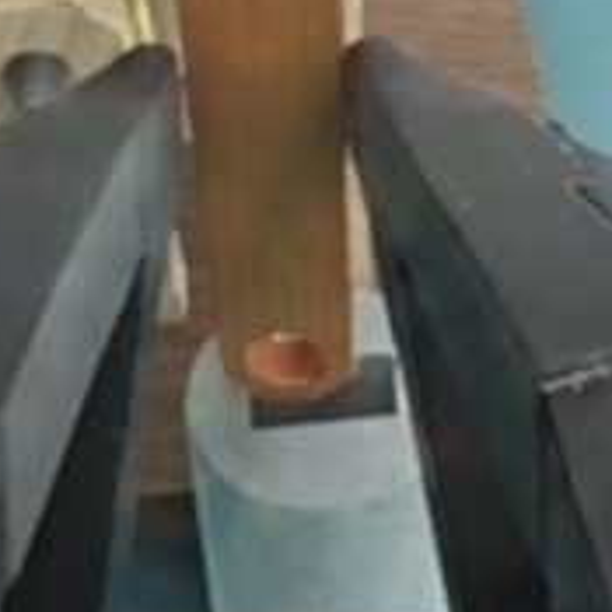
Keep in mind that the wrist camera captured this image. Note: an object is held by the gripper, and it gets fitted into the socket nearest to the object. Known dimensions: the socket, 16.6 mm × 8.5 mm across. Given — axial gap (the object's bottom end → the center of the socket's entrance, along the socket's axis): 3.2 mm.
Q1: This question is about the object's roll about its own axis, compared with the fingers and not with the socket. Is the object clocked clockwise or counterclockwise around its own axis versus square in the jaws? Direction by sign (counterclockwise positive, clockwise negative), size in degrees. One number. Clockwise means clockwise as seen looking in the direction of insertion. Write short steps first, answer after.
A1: Across its leading end, its midline runs from (250, 376) to (332, 377)
Square in the fingers, that would run from (250, 379) to (332, 375)
So it's rolled about 5° clockwise
=> -5
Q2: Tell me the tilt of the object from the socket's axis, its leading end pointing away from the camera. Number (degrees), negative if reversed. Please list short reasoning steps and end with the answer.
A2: Leading end at (291, 377)
50 mm back along its center line: (265, 43)
If it were straight, that would be at (264, 35)
The difference has a component of 8.0 px closer to the camera
At about 7.59 px/mm, that's 8.0 / 7.59 = 1.1 mm
Its back end leans asin(1.1 / 50) = 1° that way, so its leading end points farther from the camera
=> 1
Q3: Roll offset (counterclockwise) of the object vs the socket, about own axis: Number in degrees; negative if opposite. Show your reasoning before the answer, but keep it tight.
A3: Across its leading end, its midline runs from (250, 376) to (332, 377)
Matched to the socket, that would run from (250, 381) to (332, 373)
So it's rolled about 8° clockwise
=> -8
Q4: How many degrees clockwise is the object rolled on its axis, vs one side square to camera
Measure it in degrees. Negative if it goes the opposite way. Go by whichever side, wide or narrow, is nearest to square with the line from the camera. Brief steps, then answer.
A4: Across its leading end, its midline runs from (250, 376) to (332, 377)
Square to the camera, that would run from (250, 381) to (332, 373)
So it's rolled about 8° clockwise
=> 8
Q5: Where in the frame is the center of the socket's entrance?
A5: (321, 390)
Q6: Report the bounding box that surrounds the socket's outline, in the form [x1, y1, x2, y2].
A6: [243, 351, 400, 431]
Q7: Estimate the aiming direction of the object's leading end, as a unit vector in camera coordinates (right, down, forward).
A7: [-0.01, 0.74, 0.67]
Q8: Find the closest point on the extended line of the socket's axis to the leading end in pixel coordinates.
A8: (319, 372)
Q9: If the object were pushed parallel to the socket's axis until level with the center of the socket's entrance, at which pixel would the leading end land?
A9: (293, 395)
